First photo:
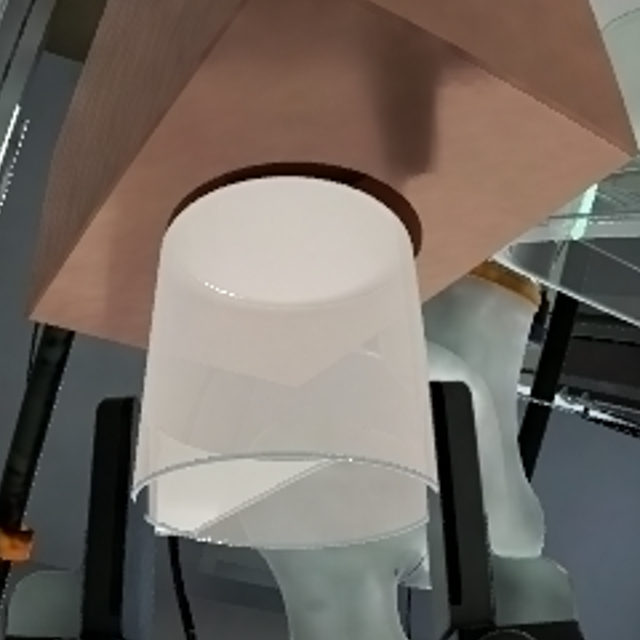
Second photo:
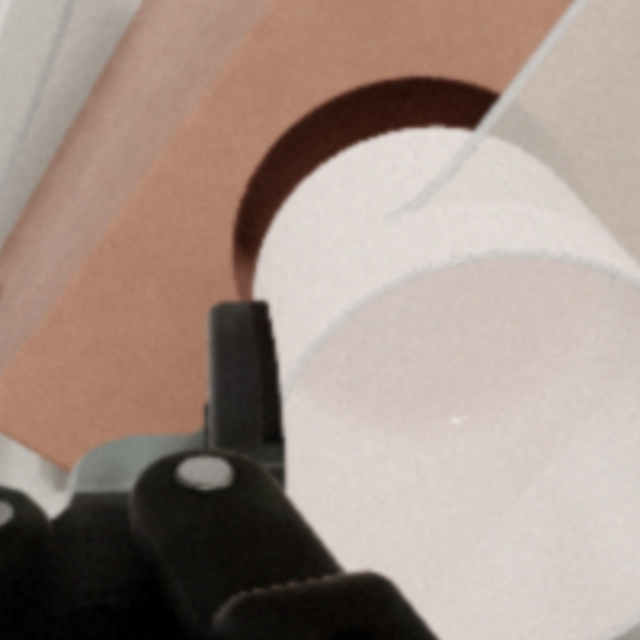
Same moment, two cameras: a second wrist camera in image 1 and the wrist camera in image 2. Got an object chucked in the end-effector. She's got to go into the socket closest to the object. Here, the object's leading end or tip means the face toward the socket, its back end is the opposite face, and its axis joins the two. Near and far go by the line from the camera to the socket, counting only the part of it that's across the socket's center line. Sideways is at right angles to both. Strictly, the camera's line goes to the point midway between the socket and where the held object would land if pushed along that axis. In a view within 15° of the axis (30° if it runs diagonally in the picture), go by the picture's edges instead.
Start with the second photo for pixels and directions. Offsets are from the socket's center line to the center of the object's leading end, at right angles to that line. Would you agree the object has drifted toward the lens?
No
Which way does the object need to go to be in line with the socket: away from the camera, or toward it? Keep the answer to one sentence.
It needs to go toward the camera.
